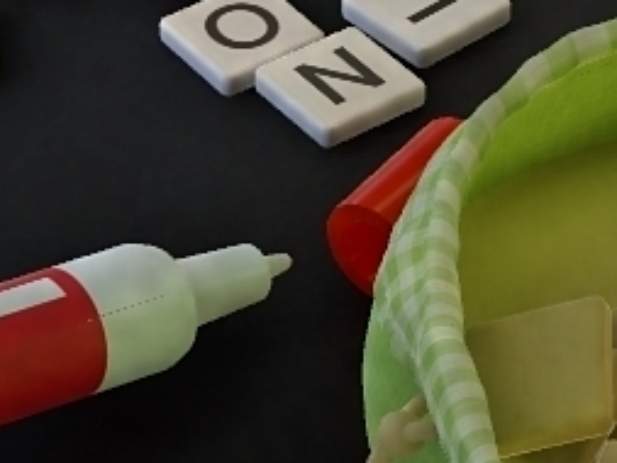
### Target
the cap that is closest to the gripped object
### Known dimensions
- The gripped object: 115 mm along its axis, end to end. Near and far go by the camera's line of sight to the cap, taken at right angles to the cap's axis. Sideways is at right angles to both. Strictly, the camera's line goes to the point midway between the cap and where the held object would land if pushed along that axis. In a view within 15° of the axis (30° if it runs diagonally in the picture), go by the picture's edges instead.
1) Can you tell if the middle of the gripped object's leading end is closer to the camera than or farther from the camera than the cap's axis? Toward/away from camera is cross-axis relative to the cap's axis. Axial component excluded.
Farther

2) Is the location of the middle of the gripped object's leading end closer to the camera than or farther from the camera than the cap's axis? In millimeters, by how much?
Farther, 6.6 mm

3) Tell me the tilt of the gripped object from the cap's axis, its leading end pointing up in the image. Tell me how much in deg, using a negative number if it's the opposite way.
-16.2

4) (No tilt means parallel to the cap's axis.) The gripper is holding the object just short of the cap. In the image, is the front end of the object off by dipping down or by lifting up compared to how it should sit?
down

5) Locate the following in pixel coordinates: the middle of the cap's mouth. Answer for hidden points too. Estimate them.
[371, 254]

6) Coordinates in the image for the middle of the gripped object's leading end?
[287, 260]

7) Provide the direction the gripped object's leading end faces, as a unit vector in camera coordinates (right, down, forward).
[0.82, -0.24, 0.52]

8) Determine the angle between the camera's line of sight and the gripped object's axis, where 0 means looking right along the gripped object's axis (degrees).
54.0°

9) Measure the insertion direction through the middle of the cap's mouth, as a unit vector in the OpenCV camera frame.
[0.69, -0.50, 0.52]

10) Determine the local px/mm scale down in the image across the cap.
7.3

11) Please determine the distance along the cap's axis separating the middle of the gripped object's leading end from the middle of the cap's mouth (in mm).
7.0 mm

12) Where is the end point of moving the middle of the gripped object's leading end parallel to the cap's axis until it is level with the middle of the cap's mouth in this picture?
[320, 234]

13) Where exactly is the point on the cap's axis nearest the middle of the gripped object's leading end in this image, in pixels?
[339, 280]
